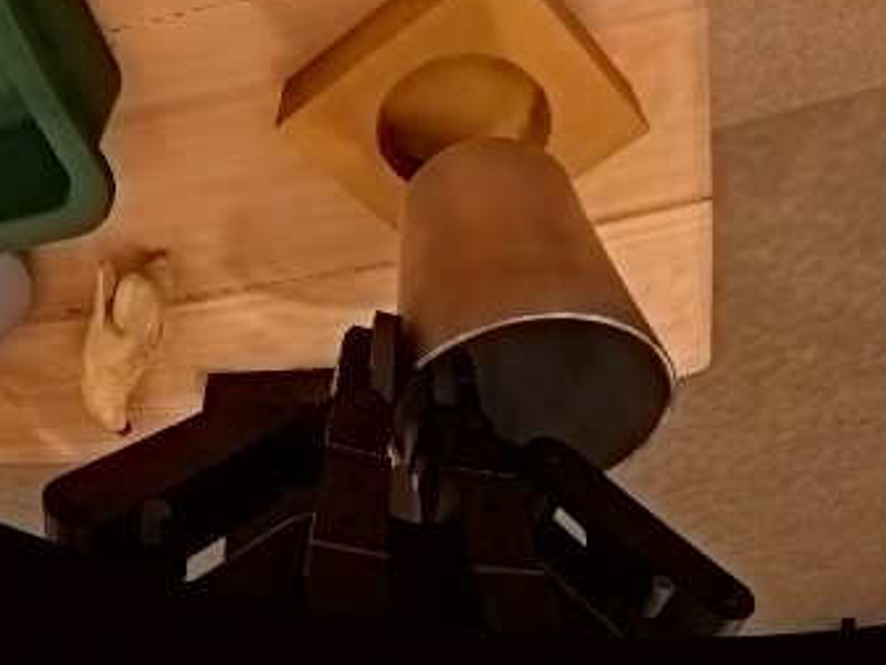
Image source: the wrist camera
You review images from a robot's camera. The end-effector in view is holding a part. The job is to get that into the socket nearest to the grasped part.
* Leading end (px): [487, 209]

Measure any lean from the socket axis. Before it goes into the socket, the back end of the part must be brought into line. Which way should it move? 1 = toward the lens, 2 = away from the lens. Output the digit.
2
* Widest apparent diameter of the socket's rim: 176 px
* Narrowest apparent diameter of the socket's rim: 142 px
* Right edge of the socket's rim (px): [552, 118]
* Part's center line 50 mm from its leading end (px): [507, 306]

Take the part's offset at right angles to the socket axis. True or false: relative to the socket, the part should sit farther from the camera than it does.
False

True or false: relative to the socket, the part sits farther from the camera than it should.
True
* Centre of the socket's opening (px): [464, 129]
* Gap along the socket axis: 36.9 mm

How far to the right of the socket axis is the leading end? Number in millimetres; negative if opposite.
4.3
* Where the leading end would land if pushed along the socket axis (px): [478, 145]
